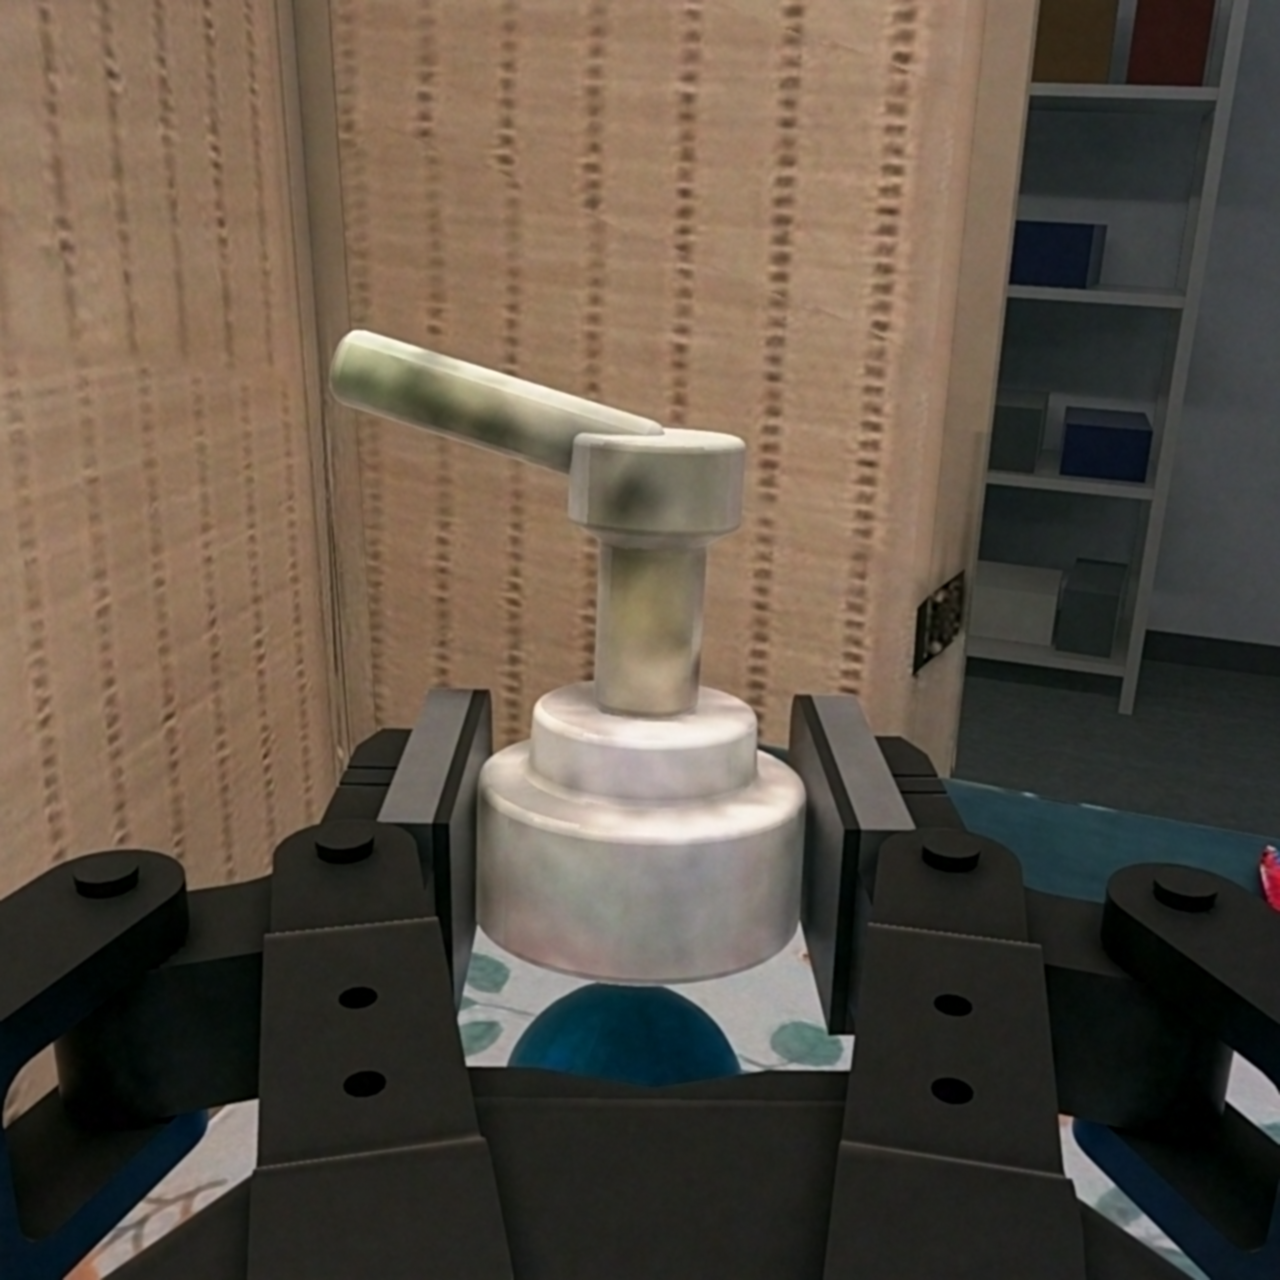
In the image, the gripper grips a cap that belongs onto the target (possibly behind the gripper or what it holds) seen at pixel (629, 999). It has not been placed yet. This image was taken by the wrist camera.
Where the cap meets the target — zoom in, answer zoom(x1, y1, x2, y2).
zoom(240, 450, 1010, 1220)
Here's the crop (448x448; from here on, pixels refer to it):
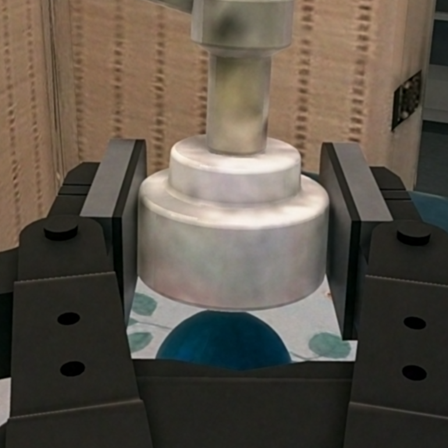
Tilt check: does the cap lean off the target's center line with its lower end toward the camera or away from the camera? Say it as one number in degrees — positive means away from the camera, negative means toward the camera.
-4.2
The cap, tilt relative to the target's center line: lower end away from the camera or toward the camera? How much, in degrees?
Toward, 4.2°
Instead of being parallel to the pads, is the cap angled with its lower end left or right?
Left
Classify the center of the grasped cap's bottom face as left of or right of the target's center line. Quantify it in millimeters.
Right, 0.2 mm
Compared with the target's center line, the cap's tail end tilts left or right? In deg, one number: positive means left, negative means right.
+0.3
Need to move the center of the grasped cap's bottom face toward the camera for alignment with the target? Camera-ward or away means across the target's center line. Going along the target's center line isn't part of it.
No
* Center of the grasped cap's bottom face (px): (230, 269)
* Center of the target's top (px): (226, 319)
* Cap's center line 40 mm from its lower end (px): (240, 64)
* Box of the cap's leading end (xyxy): [135, 234, 324, 314]
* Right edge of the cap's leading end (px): (324, 274)
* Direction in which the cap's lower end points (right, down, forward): [-0.05, 0.97, 0.23]
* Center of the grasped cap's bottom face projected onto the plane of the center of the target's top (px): (226, 331)
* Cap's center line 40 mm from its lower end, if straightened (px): (241, 67)
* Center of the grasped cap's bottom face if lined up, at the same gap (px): (230, 259)
